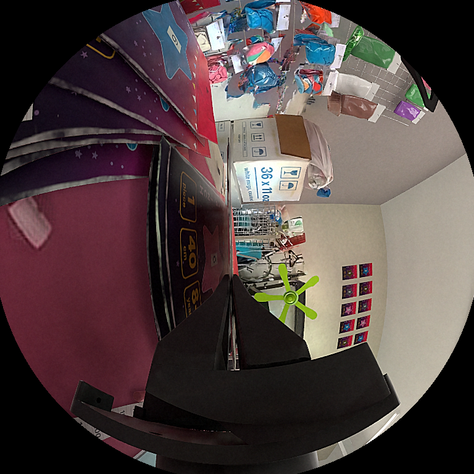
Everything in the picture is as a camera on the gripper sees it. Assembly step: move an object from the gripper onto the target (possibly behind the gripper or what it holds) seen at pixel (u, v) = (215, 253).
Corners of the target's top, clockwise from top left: [174, 144], [227, 206], [231, 291], [187, 370]
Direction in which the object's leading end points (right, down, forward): [-1.00, 0.02, -0.03]
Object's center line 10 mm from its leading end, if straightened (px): [238, 252]
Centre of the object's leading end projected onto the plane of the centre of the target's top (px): [213, 253]
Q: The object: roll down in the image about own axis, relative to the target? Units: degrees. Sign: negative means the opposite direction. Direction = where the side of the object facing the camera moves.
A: 0
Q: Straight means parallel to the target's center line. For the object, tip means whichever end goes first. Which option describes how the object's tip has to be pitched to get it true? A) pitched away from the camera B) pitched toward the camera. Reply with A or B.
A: A
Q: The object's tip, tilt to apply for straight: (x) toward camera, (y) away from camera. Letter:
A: y
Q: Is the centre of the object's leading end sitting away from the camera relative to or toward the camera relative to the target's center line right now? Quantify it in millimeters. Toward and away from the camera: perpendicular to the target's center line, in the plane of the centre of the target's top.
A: Hard to tell from this view: probably between 14.0 mm toward and 8.0 mm away. A closer look or another angle would help.
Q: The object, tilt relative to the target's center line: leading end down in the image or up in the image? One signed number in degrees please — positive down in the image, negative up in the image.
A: 0
